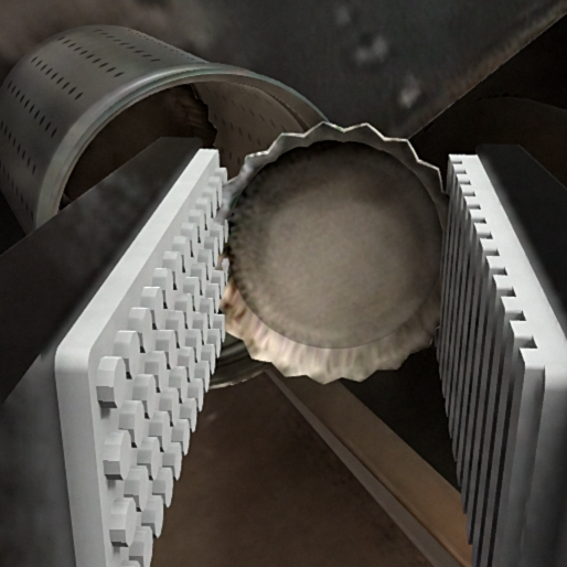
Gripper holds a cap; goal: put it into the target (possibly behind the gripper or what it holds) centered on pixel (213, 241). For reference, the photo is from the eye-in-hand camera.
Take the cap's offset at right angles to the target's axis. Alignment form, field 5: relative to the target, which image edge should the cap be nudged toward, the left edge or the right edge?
Left edge
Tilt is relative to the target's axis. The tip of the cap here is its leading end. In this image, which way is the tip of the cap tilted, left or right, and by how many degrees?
Right, 28 degrees
